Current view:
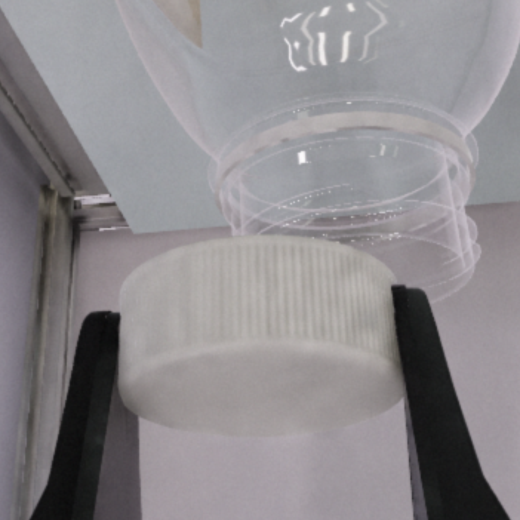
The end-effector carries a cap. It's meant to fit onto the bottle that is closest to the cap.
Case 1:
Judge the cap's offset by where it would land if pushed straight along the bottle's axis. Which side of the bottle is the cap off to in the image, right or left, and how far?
Left, 14.8 mm
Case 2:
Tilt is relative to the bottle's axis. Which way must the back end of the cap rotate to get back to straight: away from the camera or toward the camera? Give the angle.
Away from the camera, 4°
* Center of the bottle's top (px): [352, 281]
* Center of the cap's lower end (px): [258, 298]
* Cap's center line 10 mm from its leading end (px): [260, 360]
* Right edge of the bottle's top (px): [475, 273]
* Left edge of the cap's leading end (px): [122, 305]
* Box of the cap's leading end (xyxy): [120, 233, 397, 347]
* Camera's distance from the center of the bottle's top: 14.0 cm
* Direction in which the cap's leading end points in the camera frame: [-0.01, -0.83, 0.56]
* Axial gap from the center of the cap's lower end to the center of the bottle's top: 2.2 mm
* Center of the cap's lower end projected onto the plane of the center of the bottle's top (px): [257, 284]
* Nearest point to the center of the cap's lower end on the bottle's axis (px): [354, 294]
